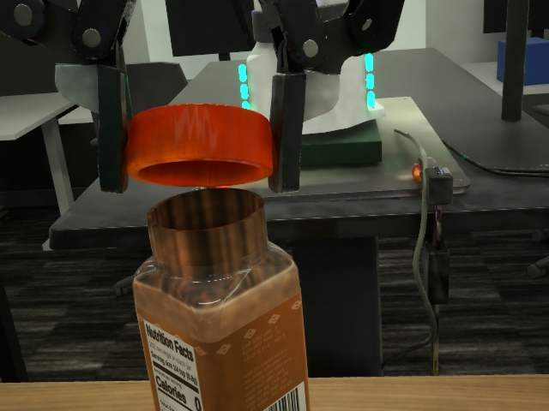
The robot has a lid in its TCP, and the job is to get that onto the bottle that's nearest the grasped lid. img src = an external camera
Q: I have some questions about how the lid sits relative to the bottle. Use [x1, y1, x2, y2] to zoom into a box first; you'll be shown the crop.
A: [80, 70, 310, 300]
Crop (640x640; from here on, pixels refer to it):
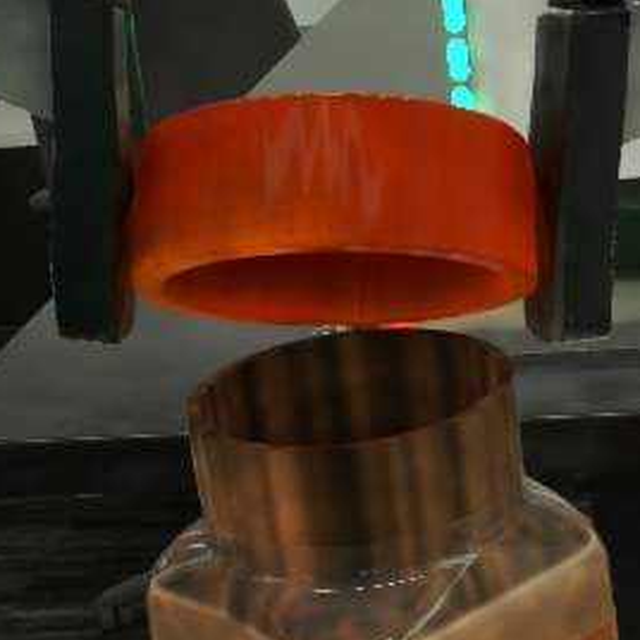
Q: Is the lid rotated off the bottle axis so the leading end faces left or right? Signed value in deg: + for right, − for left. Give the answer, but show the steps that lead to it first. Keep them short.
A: Leading end at (338, 290)
10 mm back along its center line: (336, 202)
If it were straight, that would be at (326, 203)
The difference has a component of 10.5 px right
At about 9.14 px/mm, that's 10.5 / 9.14 = 1.1 mm
Its top leans asin(1.1 / 10) = 6° that way, so its leading end points left
Final answer: -6
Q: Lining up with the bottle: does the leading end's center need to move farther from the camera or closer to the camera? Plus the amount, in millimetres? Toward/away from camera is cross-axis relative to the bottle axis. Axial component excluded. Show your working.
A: Leading end at (338, 290), bottle at (350, 384)
Gap along the axis ≈ 11.2 mm
Pushed straight on, it lands at (350, 384)
Its miss has a component of 0.2 px closer to the camera
Scale that way ≈ 3.11 px/mm
Offset = 0.2 / 3.11 = 0.1 mm
Final answer: 0.1 mm farther
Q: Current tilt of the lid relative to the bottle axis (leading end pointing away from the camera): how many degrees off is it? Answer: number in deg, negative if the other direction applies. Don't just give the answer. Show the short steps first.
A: If it were straight, the lid would be seen about 72° from end-on
It's seen about 102° from end-on
Its top leans 102 - 72 = 30° farther from the camera, so its leading end points closer to the camera
Final answer: -30
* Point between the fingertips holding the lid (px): (335, 356)
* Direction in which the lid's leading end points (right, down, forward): [0.03, 0.99, -0.15]
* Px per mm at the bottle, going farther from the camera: 3.1
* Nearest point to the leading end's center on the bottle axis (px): (337, 290)
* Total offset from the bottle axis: 0.1 mm
